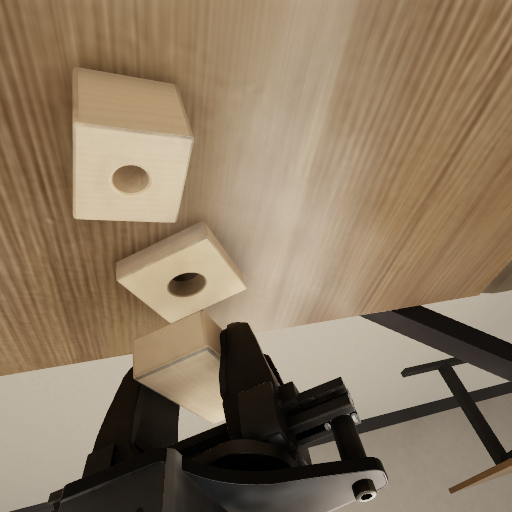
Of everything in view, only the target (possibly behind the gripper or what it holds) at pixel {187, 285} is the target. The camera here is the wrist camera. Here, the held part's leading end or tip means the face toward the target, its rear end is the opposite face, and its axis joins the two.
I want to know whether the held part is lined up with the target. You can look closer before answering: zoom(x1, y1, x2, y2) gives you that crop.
zoom(30, 150, 300, 420)
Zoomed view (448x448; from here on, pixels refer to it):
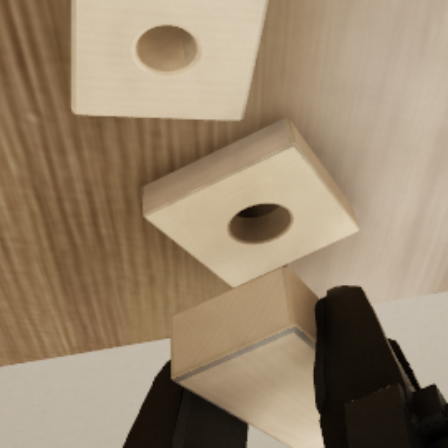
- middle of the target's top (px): [260, 224]
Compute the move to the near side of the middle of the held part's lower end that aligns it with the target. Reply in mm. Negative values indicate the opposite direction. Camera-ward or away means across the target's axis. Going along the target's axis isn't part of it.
+5.1
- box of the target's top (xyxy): [140, 142, 362, 290]
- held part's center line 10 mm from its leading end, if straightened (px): [298, 379]
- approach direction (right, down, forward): [-0.28, -0.74, 0.62]
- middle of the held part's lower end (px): [290, 342]
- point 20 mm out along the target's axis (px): [274, 285]
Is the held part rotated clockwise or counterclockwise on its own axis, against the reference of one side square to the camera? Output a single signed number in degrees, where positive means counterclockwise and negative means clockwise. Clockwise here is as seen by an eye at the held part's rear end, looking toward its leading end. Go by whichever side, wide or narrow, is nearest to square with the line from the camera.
+22
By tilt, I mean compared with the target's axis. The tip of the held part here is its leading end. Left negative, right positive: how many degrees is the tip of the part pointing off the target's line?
2°
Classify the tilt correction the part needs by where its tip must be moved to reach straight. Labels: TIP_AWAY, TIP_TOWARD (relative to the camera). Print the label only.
TIP_TOWARD
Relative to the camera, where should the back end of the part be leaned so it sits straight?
Away from the camera
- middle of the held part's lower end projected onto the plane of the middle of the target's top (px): [266, 234]
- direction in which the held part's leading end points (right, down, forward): [-0.24, -0.70, 0.67]
